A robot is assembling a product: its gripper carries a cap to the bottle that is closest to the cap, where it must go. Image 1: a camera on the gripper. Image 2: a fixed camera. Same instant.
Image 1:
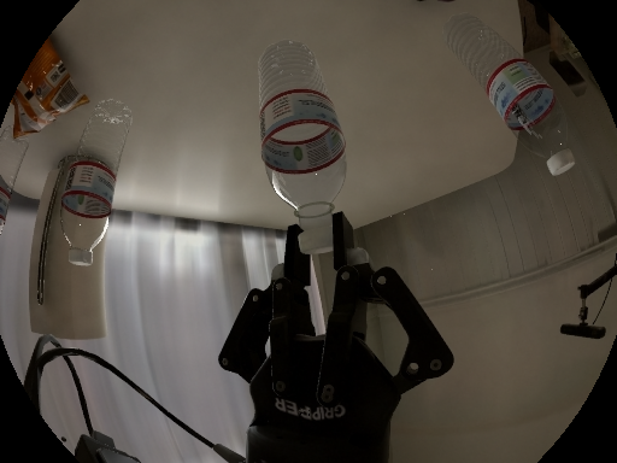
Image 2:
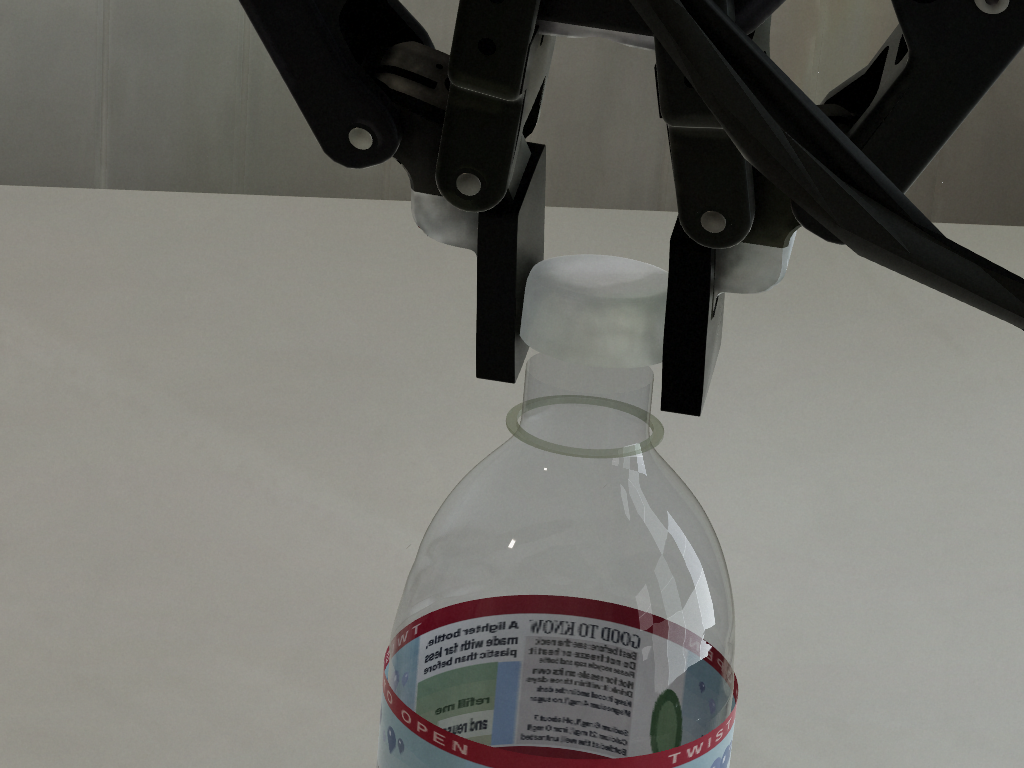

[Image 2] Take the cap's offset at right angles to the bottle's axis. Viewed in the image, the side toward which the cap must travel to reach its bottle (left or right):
Left
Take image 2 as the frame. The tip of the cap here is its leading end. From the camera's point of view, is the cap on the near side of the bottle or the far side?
The far side.
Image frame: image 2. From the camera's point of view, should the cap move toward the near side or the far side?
Toward the near side.
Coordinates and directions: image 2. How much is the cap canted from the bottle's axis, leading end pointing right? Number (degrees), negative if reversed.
-1
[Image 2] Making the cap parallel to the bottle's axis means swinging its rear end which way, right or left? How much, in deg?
1° left
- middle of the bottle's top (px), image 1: [316, 225]
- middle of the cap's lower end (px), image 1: [319, 233]
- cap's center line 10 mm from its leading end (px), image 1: [321, 247]
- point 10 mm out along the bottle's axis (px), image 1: [319, 240]
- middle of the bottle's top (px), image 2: [589, 370]
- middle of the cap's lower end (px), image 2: [599, 340]
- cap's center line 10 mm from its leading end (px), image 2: [604, 285]
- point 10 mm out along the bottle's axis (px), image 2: [594, 316]
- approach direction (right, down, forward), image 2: [-0.07, 0.93, 0.36]
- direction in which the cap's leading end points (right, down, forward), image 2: [-0.09, 0.93, 0.35]
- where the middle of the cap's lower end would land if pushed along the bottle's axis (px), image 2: [597, 364]
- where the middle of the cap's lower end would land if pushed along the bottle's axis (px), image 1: [317, 226]
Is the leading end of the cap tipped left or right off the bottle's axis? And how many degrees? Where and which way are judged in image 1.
0°
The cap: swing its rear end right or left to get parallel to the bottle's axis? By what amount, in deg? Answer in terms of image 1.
0°
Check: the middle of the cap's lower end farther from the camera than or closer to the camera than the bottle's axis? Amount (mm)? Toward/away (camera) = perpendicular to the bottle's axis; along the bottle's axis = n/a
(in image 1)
3.1 mm farther
